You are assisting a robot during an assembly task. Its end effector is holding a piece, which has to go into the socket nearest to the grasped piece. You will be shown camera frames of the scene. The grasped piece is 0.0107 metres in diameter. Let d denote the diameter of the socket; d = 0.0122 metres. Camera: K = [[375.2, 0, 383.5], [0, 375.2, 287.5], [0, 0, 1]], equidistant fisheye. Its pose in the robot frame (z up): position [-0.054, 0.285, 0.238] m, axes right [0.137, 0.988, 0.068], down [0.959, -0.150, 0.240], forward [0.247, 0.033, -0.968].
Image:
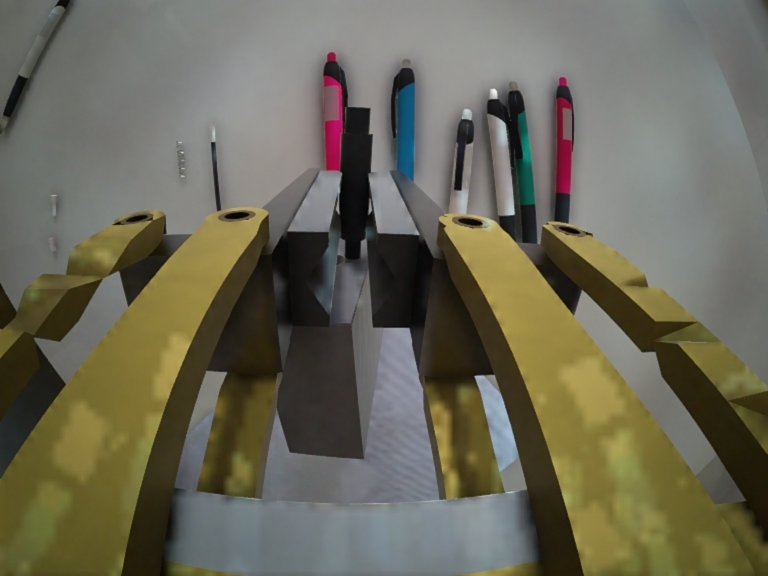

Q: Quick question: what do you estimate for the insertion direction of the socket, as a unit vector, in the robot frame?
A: [0.97, -0.09, -0.21]
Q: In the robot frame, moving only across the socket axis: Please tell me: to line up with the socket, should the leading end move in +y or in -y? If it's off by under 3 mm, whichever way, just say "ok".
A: -y
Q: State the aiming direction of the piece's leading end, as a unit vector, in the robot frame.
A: [0.96, -0.18, -0.22]
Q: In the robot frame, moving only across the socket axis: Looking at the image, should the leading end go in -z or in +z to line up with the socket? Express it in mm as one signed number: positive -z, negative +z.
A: -0.3
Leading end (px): [352, 256]
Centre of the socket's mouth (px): [328, 260]
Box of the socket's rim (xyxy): [312, 254, 345, 266]
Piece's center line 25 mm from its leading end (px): [354, 190]
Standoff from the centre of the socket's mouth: 0.8 mm
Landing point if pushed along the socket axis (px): [352, 258]
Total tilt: 5°
